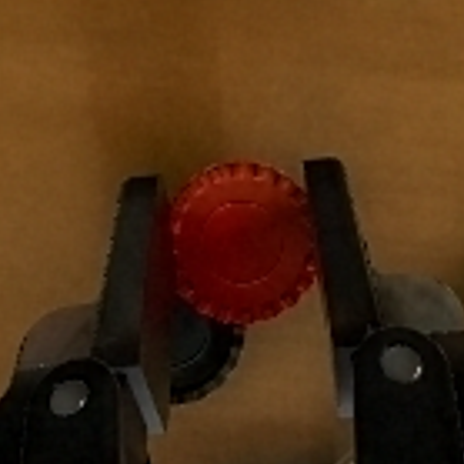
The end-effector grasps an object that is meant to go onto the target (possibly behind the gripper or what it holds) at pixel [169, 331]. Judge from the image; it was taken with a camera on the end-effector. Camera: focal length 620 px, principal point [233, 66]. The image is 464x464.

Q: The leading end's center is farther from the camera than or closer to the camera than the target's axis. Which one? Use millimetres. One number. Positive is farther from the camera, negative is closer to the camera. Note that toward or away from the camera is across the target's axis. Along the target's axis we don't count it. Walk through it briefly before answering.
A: Leading end at [242, 237], target at [169, 331]
Gap along the axis ≈ 3.2 mm
Pushed straight on, it lands at [243, 233]
Its miss has a component of 112.3 px closer to the camera
Scale that way ≈ 4.76 px/mm
Offset = 112.3 / 4.76 = 23.6 mm
=> -23.6

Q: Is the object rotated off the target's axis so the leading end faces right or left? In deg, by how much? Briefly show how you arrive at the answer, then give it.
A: Leading end at [242, 237]
10 mm back along its center line: [240, 251]
If it were straight, that would be at [242, 251]
The difference has a component of 1.2 px left
At about 5.31 px/mm, that's 1.2 / 5.31 = 0.2 mm
Its back end leans asin(0.2 / 10) = 1° that way, so its leading end points right
=> right, 1°
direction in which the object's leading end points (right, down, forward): [0.06, 0.00, 1.00]
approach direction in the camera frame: [0.03, 0.01, 1.00]
